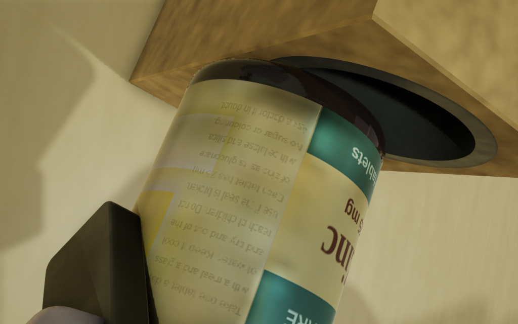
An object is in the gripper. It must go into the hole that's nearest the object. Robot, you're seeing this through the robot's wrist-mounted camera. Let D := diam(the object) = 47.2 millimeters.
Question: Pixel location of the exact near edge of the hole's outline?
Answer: (391, 83)
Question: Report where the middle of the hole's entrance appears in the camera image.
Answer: (370, 118)
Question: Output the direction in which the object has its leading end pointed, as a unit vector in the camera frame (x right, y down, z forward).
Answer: [0.34, -0.88, 0.33]
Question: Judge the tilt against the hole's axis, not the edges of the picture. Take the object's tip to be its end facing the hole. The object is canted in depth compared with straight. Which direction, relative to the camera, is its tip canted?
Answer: Away from the camera
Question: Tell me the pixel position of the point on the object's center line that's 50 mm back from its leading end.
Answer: (210, 321)
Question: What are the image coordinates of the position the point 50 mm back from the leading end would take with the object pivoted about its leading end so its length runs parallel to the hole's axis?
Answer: (208, 320)
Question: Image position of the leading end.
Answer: (289, 111)
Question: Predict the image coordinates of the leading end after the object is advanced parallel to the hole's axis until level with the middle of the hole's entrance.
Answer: (297, 90)
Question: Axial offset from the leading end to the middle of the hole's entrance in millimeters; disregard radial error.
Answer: 5.5 mm
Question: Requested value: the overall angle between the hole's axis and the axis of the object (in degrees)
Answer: 8°
